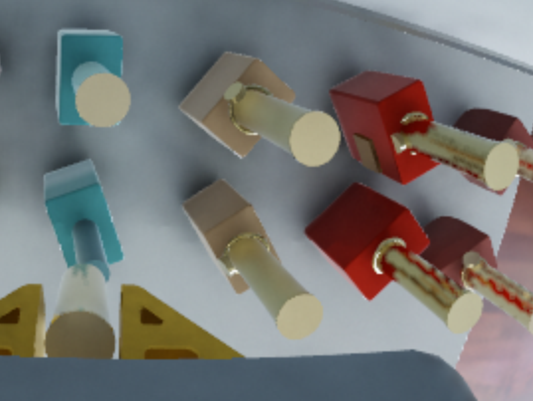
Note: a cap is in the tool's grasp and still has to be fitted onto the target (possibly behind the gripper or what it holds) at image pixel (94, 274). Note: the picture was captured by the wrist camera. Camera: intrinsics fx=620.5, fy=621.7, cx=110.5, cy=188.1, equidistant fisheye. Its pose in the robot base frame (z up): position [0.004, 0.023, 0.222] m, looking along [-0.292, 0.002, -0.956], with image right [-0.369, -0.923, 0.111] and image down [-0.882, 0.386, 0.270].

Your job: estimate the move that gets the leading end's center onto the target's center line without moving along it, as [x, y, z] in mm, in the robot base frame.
[-3.7, -3.0, 0.0]
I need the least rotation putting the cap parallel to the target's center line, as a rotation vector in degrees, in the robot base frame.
[1, -10, 0]
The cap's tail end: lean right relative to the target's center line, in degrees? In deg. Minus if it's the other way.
-3
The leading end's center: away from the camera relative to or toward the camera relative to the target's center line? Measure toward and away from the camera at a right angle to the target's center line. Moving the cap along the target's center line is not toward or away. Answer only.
toward
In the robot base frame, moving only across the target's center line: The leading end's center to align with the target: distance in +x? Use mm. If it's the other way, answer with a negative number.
-3.7
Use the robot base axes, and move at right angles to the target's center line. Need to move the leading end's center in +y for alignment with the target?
no
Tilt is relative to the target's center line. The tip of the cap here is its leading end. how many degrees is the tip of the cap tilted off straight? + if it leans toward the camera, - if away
-9°
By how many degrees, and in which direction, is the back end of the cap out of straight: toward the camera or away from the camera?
9°, toward the camera
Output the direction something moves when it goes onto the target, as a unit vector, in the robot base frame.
[0.00, 0.00, -1.00]
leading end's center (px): [83, 285]
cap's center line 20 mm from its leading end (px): [81, 307]
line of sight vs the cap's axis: 16°
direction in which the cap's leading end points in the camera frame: [-0.03, -0.12, 0.99]
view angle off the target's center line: 24°
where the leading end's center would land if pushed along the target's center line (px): [80, 267]
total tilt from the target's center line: 10°
